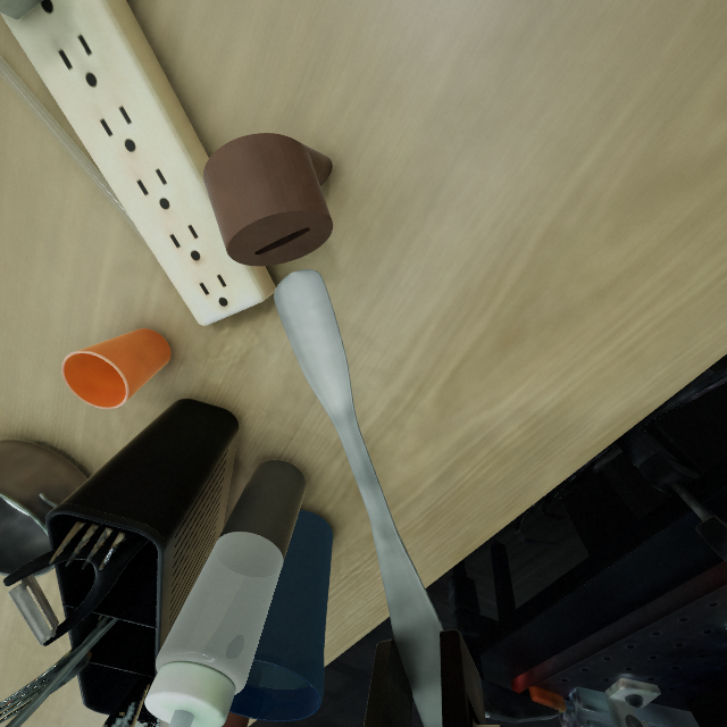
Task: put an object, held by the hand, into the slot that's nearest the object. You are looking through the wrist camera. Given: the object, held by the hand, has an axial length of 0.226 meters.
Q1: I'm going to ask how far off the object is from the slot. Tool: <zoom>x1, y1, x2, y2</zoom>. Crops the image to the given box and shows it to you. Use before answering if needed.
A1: <zoom>170, 190, 460, 480</zoom>
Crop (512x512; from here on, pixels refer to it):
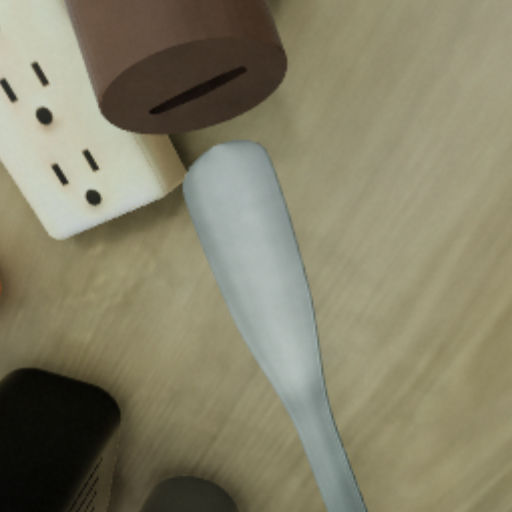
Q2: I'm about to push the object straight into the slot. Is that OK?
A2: Not yet. Tilt the object's rear end 2° farther from the camera, pivoting on its leading end. Move the object 4 mm farther from the camera. Then push it straight in.
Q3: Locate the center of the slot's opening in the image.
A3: [197, 91]
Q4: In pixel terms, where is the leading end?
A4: [216, 146]
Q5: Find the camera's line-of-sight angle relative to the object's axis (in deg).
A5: 68°
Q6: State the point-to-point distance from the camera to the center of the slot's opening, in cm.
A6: 15.5 cm
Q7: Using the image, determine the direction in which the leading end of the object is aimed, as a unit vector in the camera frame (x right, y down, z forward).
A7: [-0.34, -0.94, 0.08]
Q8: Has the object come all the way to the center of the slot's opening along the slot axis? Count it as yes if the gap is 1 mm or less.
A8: no
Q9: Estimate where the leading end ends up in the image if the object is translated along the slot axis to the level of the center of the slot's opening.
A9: [195, 83]
